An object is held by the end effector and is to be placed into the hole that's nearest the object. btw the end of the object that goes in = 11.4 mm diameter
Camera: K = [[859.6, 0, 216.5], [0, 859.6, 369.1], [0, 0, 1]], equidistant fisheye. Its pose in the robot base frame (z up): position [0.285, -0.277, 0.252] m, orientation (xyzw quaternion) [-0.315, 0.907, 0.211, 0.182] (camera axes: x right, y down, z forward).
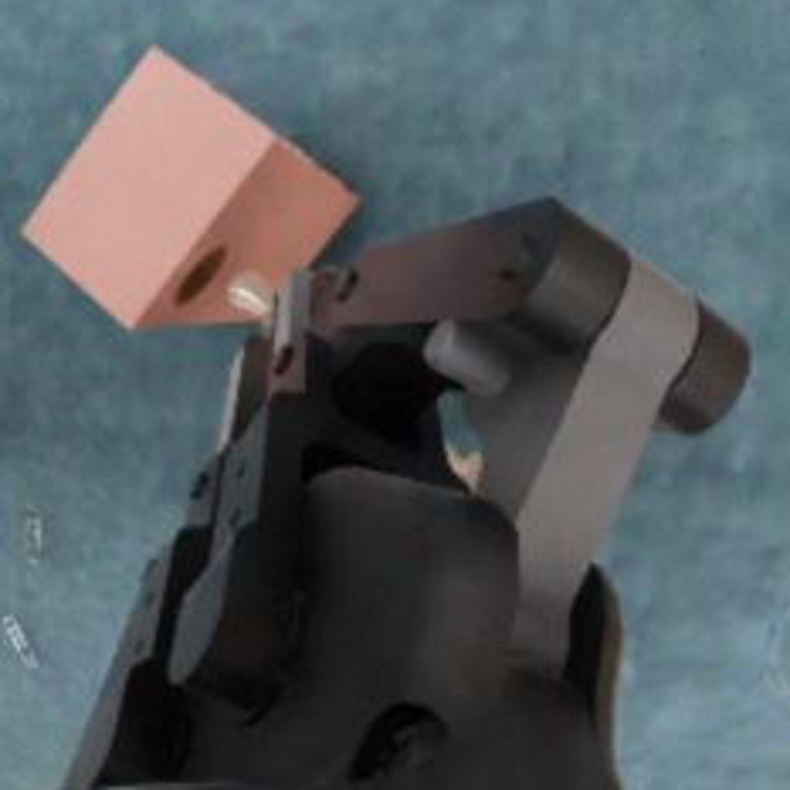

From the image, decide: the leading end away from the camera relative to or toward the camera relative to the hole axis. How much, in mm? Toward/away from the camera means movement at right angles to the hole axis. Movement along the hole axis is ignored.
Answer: Hard to tell from this view: probably between 9.0 mm toward and 2.0 mm away. I'd look again from closer, or from another side.
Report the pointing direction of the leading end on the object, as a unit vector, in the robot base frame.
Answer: [0.99, 0.07, -0.10]
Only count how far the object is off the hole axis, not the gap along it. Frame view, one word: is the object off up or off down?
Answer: up
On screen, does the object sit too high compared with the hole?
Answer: Yes
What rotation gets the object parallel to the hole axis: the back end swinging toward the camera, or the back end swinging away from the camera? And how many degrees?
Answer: 7° away
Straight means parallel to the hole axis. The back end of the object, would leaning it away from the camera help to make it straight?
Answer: Yes
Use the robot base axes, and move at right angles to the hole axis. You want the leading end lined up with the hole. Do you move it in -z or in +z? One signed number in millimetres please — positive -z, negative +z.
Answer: -0.1
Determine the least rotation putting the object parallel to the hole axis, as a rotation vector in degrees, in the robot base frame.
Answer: [0, -6, -4]
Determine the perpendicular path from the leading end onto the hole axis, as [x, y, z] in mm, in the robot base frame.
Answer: [0.0, 4.5, 0.1]
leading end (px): [236, 281]
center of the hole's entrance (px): [200, 276]
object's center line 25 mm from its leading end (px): [325, 354]
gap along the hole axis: 7.1 mm
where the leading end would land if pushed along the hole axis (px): [211, 260]
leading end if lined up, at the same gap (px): [225, 297]
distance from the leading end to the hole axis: 4.5 mm
